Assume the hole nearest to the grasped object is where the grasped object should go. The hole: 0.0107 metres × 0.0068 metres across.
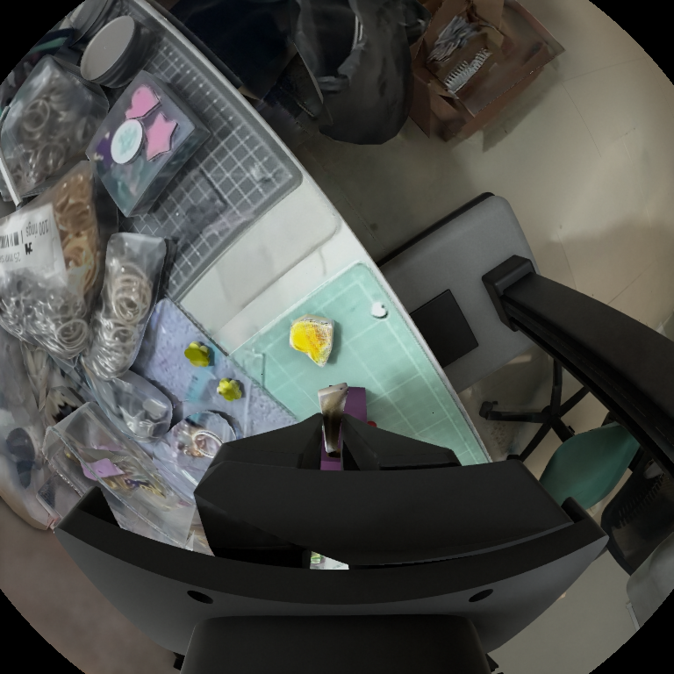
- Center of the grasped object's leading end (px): (331, 449)
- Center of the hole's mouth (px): (338, 453)
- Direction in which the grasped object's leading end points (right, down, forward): [-0.04, 0.86, 0.50]
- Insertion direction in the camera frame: [-0.04, 0.92, 0.39]
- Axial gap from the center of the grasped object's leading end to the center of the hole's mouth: 4.7 mm
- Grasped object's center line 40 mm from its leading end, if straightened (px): (334, 385)
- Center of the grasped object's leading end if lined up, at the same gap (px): (338, 447)
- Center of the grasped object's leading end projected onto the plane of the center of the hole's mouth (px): (330, 455)
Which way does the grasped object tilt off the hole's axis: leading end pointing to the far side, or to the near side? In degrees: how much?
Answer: Far side, 7°
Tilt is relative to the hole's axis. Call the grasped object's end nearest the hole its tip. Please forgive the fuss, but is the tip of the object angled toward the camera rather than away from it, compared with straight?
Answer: No
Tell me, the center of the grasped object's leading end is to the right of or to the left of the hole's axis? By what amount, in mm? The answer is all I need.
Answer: Left, 3.7 mm
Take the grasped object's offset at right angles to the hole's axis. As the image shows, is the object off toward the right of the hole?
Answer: No
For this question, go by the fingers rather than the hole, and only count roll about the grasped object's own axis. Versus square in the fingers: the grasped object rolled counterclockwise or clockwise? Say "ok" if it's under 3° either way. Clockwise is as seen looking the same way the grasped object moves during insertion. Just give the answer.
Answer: Counterclockwise
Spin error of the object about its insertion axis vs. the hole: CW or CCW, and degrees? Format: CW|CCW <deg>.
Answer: CCW 18
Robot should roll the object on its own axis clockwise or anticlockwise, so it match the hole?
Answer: clockwise
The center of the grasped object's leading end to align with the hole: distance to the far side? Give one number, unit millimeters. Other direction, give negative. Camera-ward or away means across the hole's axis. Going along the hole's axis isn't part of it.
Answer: 1.8
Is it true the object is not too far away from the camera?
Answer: Yes
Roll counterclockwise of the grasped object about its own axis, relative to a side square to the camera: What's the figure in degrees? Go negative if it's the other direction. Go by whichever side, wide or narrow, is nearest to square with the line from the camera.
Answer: 15
